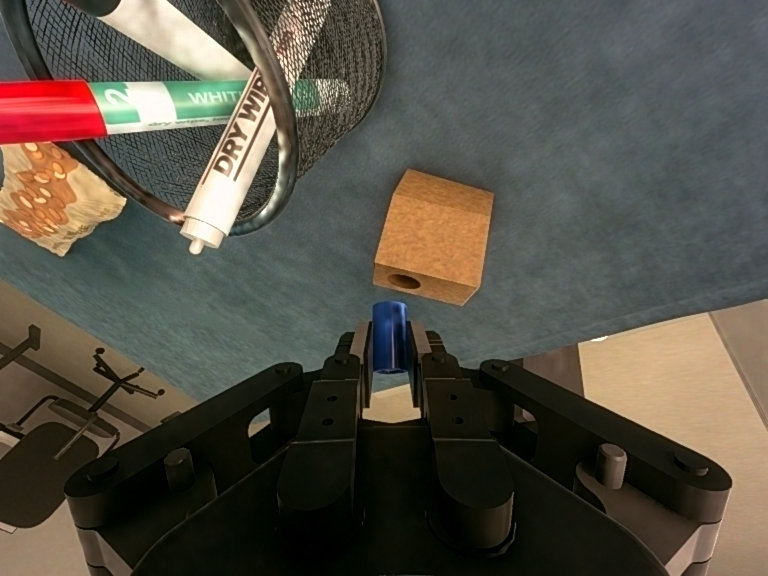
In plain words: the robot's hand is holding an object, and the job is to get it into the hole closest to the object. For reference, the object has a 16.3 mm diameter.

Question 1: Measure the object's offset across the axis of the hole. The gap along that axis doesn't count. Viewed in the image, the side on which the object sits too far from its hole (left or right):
Left

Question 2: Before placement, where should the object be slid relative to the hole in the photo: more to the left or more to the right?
It should be slid more to the right.

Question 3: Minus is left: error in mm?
-4 mm

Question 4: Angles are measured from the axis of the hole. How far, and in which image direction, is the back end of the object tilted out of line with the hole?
15° to the right

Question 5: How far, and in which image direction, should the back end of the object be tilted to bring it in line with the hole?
15° to the left

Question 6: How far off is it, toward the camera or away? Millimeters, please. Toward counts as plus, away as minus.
+6 mm

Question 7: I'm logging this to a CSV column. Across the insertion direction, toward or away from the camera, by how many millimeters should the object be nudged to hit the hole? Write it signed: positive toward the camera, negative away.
-6

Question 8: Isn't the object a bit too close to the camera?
Yes
